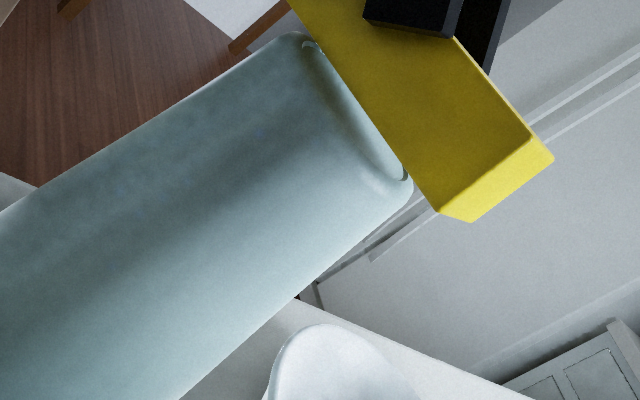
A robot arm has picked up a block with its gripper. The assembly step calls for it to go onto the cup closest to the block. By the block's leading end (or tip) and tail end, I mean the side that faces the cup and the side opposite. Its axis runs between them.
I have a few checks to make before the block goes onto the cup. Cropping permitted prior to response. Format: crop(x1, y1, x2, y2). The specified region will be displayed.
crop(200, 0, 570, 370)
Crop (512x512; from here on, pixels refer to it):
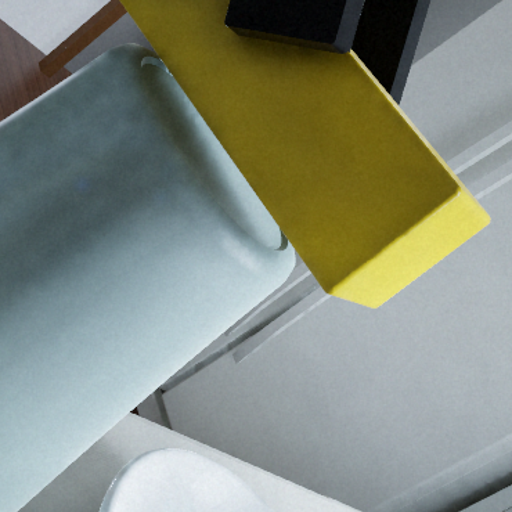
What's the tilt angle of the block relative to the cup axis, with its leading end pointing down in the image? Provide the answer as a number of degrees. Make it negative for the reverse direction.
5
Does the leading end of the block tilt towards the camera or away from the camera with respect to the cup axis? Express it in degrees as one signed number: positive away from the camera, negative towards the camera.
-2
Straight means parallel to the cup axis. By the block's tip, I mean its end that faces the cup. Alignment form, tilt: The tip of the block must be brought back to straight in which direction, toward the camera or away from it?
The tip must be brought back 2° away from the camera.
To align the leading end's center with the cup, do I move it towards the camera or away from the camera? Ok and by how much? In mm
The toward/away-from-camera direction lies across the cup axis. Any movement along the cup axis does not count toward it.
7 mm away
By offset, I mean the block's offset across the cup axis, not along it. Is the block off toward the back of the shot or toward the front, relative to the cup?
Toward the front
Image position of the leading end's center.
(231, 136)
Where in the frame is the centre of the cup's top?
(213, 155)
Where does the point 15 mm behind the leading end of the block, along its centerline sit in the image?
(291, 83)
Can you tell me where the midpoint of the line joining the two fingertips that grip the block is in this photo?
(311, 68)
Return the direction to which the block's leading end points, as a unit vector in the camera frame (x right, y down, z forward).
[-0.72, 0.61, 0.32]
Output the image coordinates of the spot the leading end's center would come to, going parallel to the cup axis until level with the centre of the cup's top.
(204, 156)
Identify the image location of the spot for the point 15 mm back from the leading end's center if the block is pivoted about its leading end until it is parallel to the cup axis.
(295, 88)
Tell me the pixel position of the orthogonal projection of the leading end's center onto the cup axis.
(240, 135)
